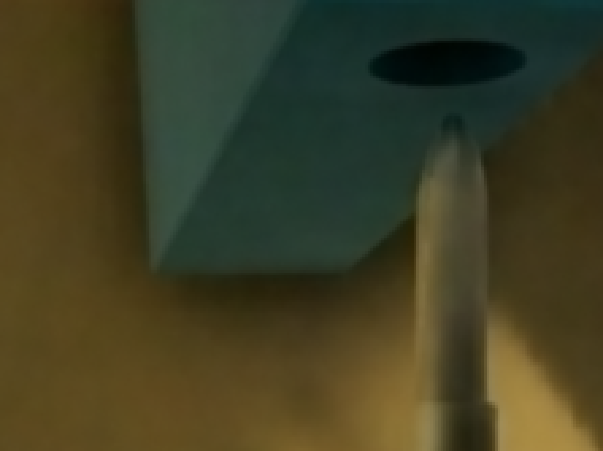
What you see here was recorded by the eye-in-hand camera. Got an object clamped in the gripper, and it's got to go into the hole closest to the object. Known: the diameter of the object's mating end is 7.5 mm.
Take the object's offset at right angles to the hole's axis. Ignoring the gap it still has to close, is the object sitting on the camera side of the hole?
No
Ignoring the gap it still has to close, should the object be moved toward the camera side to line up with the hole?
Yes
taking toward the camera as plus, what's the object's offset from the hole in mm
-4.5 mm
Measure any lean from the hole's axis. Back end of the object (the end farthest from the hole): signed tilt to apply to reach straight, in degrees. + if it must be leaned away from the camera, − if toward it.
-4°
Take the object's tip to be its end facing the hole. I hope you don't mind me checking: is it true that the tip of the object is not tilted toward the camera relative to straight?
No
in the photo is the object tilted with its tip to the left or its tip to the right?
right
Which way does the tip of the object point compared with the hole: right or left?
Right
